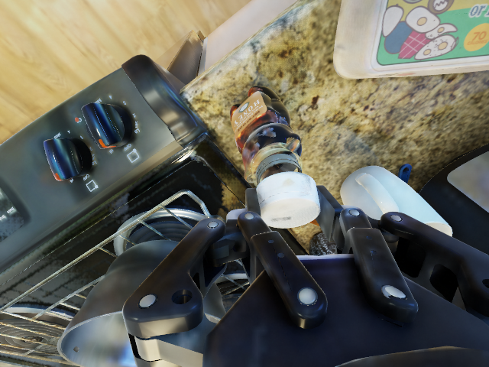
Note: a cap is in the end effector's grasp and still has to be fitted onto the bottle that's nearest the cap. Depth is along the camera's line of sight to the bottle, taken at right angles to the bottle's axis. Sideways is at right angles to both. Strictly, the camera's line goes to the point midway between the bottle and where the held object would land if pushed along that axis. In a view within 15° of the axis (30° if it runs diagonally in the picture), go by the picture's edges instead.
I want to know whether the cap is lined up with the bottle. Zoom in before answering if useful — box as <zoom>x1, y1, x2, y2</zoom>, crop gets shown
<zoom>250, 140, 350, 240</zoom>
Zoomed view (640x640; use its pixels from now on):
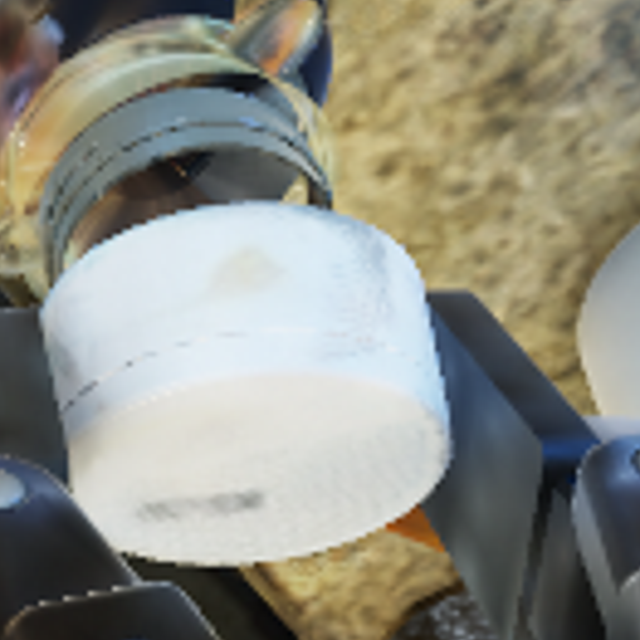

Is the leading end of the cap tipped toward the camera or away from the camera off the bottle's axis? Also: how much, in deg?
13° toward

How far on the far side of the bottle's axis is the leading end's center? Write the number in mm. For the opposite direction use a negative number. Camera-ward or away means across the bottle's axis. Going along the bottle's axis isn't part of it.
-2.9

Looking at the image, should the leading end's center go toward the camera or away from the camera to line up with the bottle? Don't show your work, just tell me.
Away

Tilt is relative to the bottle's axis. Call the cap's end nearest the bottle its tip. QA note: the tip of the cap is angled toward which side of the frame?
Right

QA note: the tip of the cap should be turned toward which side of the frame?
Left
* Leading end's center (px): [226, 322]
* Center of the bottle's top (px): [197, 264]
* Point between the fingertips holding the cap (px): [219, 369]
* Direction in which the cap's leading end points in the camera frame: [-0.03, -0.80, 0.60]
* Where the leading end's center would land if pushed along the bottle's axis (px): [196, 243]
